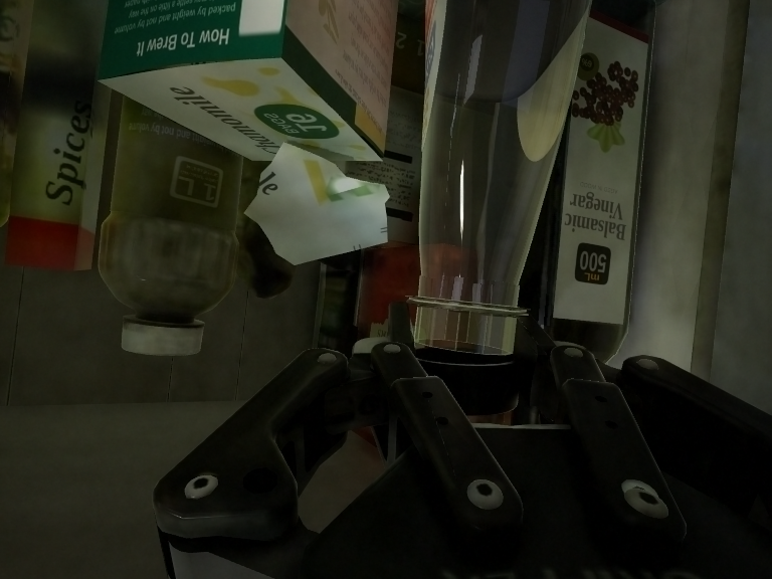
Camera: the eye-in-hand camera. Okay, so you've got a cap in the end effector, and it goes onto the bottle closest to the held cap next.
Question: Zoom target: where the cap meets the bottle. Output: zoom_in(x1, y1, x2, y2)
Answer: zoom_in(350, 270, 540, 460)
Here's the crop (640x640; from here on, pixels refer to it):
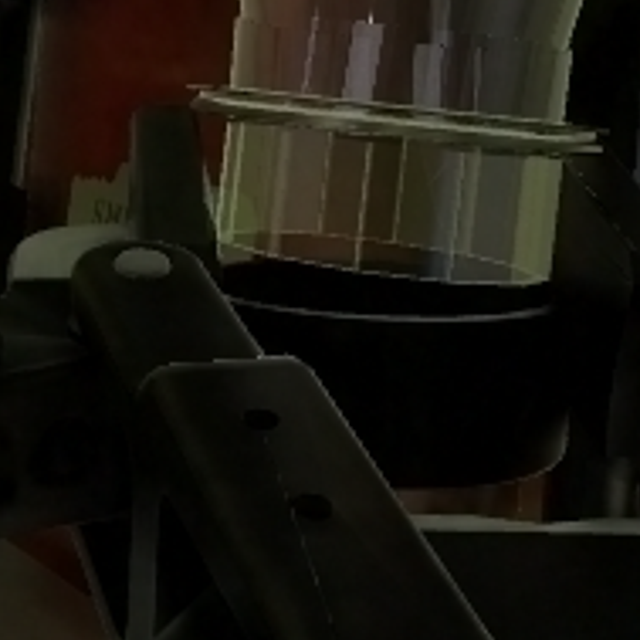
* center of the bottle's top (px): (375, 255)
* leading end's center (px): (374, 284)
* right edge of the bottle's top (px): (545, 278)
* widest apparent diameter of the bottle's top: 333 px
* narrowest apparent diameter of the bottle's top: 34 px
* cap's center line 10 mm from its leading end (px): (371, 379)
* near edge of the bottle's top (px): (373, 274)
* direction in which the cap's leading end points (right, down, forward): [0.03, -1.00, -0.01]
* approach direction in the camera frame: [0.11, -0.99, 0.01]
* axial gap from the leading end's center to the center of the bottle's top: 3 mm
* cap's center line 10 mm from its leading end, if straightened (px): (363, 378)
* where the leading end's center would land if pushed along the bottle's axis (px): (377, 256)

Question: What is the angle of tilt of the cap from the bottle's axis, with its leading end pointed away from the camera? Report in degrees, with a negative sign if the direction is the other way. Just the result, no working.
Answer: -2.1

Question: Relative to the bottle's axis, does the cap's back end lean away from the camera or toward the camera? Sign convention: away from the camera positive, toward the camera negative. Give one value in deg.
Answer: +2.1

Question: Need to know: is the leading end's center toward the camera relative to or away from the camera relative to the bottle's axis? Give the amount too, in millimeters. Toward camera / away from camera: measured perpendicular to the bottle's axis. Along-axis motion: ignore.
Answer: Can't tell exactly from this view: probably between 7 mm toward and 8 mm away. I'd look again from closer, or from another side.

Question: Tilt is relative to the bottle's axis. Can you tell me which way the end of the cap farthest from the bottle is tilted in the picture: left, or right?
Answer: Right

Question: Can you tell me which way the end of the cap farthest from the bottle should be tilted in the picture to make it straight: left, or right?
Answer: Left
